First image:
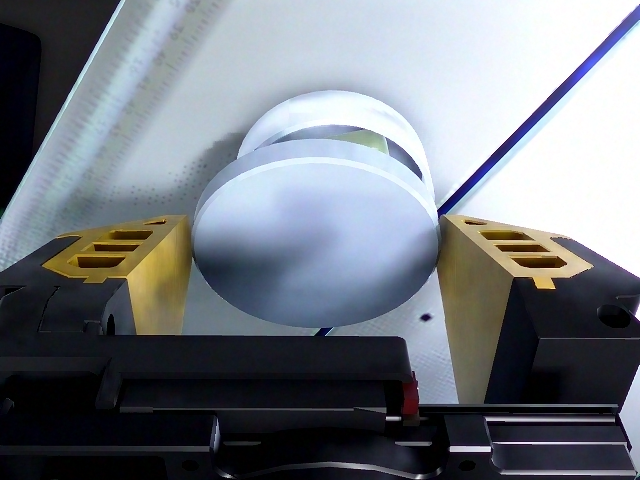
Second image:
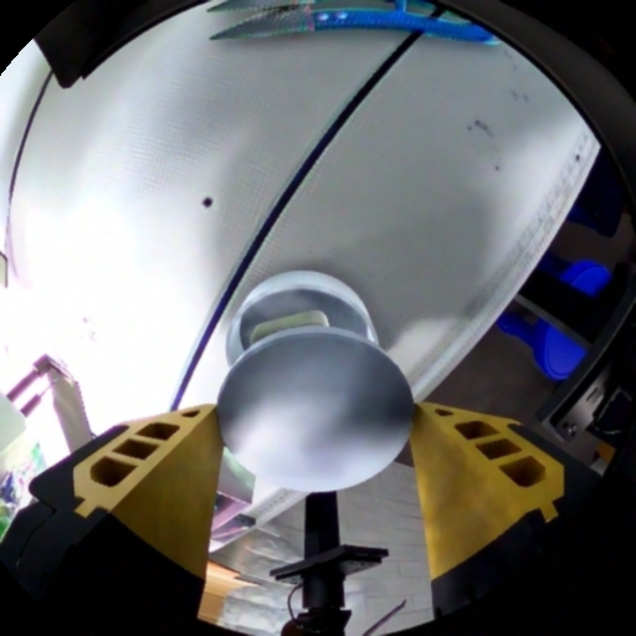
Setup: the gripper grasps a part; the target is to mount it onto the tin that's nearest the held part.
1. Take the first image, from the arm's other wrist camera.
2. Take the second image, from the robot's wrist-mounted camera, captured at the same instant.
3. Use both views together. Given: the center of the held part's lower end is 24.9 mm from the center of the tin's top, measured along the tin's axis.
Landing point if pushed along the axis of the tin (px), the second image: (315, 376)
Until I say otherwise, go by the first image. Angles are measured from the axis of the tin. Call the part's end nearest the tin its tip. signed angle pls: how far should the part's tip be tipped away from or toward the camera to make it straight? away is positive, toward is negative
+9.8°
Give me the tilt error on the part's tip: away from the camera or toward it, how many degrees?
Toward the camera, 9.8°
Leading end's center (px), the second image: (315, 417)
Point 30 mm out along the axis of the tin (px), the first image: (335, 270)
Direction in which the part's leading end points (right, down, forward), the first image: [0.00, -0.73, 0.69]
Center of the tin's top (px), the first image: (332, 210)
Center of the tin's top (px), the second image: (301, 359)
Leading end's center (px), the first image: (316, 234)
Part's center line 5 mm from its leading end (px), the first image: (316, 247)
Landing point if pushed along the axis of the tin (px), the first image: (315, 187)
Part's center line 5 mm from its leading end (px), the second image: (315, 425)
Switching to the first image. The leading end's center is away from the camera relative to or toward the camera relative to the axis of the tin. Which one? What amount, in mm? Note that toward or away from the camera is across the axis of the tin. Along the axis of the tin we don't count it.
Toward, 9 mm
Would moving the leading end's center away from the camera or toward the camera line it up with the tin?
Away
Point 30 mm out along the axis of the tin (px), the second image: (297, 409)
